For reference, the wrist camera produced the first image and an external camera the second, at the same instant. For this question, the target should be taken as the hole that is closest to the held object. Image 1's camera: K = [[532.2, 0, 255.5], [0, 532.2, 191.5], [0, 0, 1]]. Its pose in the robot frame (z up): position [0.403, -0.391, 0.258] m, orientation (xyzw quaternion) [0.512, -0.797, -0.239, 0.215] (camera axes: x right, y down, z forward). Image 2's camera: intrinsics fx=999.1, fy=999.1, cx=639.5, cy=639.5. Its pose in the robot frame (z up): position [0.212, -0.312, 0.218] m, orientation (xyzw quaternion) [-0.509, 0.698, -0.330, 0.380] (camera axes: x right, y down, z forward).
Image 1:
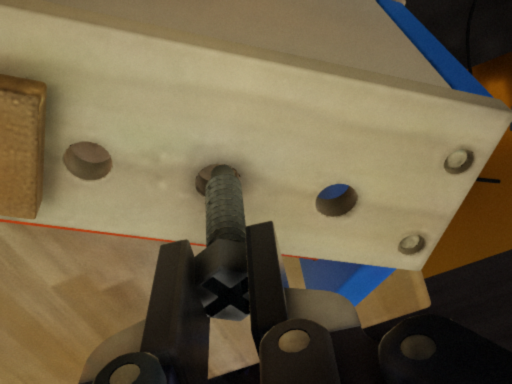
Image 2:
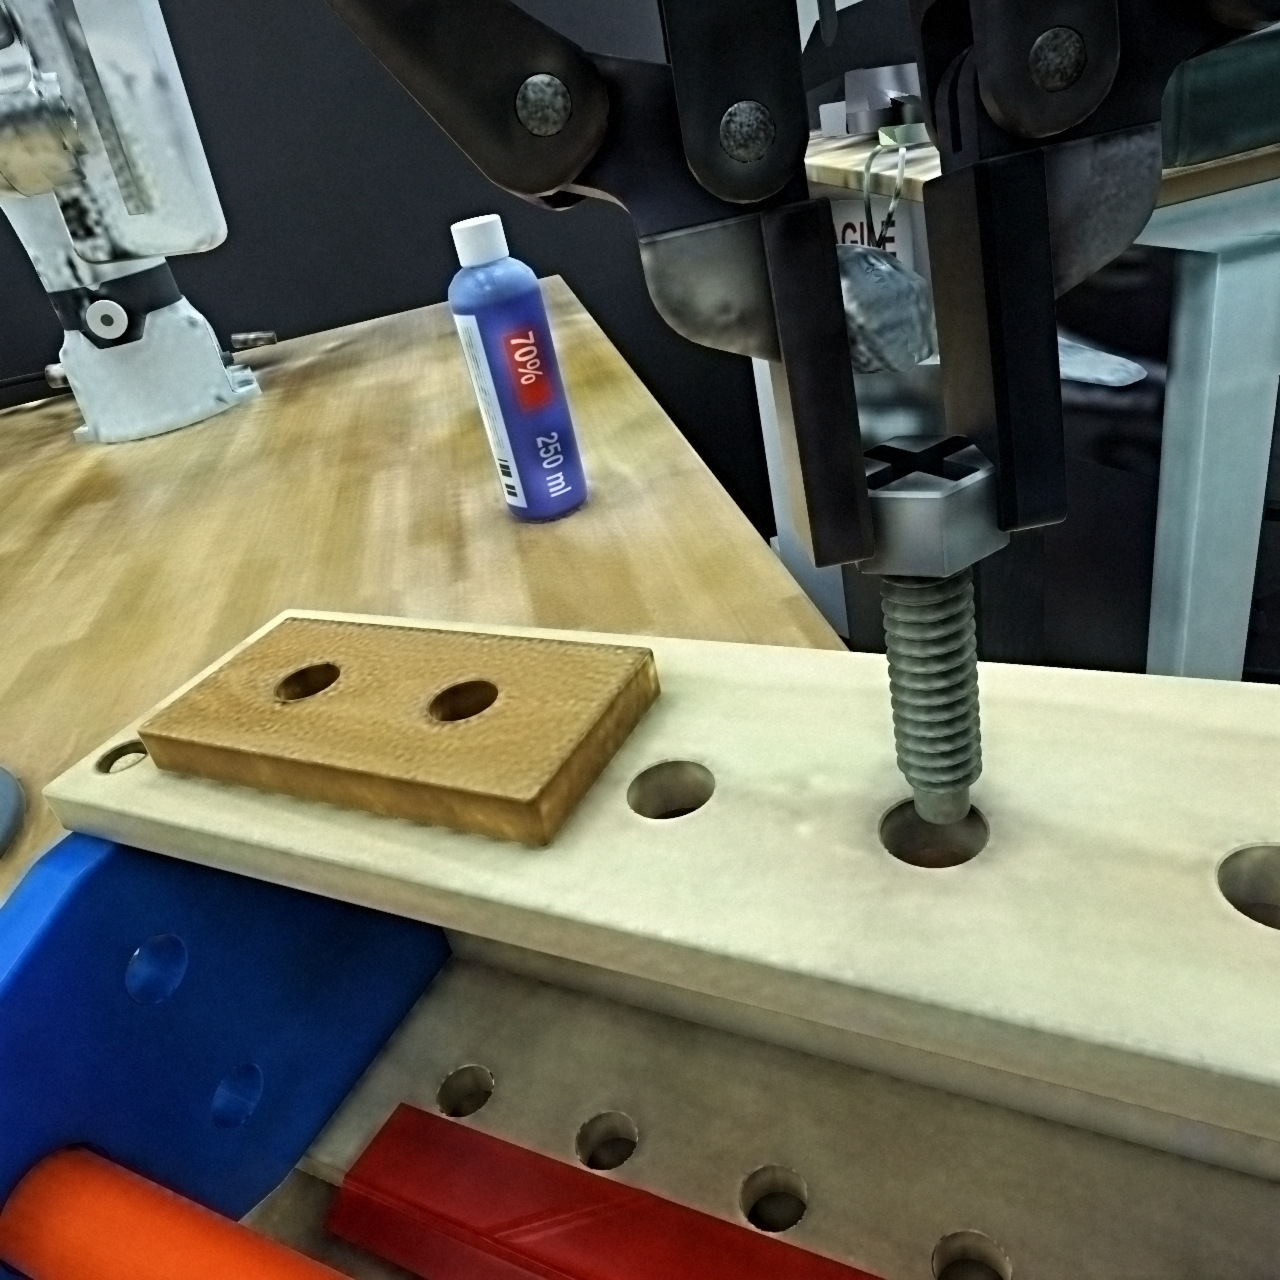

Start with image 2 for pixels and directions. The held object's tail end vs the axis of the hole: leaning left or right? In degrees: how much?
Left, 1°
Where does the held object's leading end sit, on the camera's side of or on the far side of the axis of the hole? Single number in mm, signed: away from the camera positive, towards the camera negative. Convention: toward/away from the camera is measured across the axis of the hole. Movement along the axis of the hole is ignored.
4
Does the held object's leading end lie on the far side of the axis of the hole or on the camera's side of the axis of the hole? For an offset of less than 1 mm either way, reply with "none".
Far side
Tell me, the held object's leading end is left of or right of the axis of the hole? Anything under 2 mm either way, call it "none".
none
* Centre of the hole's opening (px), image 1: (218, 182)
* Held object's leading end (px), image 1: (222, 173)
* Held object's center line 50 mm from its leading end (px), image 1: (230, 292)
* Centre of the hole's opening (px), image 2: (932, 829)
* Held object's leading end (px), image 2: (942, 808)
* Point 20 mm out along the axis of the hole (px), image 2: (924, 709)
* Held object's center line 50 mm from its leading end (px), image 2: (917, 471)
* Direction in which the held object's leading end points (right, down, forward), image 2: [0.20, 0.85, 0.48]
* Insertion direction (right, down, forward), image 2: [0.20, 0.85, 0.49]
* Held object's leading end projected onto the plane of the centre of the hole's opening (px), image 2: (942, 810)
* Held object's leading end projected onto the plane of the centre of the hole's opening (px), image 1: (222, 172)
